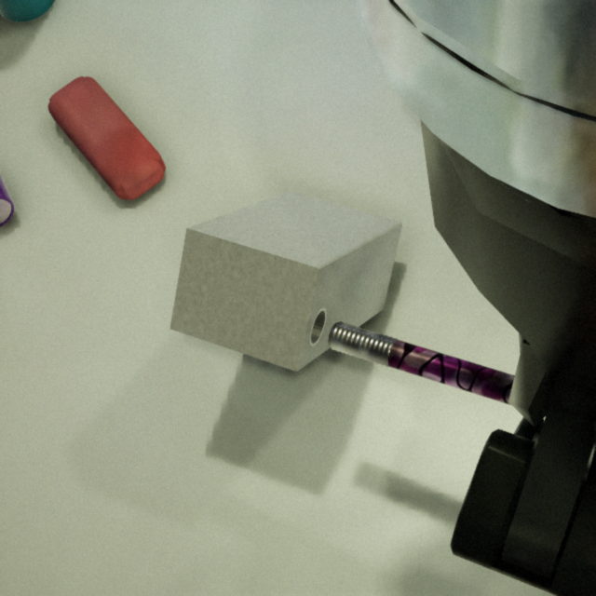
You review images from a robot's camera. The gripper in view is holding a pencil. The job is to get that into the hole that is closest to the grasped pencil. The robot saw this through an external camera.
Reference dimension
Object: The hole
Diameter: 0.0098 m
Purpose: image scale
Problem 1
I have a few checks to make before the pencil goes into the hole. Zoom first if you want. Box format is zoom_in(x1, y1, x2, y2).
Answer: zoom_in(230, 240, 400, 410)
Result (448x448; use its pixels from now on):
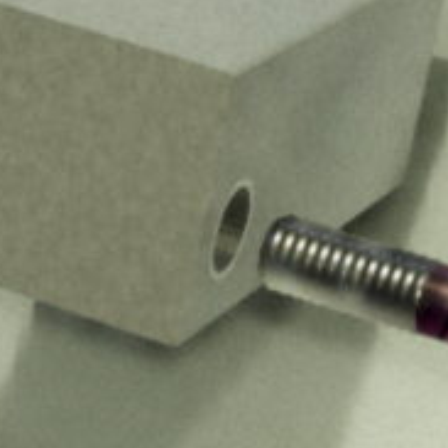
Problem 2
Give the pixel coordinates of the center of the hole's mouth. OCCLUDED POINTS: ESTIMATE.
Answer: [231, 229]
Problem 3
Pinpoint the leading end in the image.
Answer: [272, 249]
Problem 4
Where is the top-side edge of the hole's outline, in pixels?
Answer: [245, 186]
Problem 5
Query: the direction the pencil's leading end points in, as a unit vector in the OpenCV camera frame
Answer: [-0.88, -0.27, 0.39]
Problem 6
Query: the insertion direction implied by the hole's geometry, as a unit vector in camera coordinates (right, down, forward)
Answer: [-0.91, -0.28, 0.31]
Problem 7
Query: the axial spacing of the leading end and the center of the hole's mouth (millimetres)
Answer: 7
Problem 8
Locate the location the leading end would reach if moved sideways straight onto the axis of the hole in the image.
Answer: [286, 247]
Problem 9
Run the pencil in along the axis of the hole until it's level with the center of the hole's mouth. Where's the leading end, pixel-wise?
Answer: [216, 231]
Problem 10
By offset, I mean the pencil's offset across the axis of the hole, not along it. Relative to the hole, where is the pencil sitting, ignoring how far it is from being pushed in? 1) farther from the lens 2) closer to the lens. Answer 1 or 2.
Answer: 2
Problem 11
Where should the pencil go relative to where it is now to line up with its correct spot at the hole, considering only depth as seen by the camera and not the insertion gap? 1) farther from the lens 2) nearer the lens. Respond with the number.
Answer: 1
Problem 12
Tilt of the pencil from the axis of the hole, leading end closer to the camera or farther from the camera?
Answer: farther
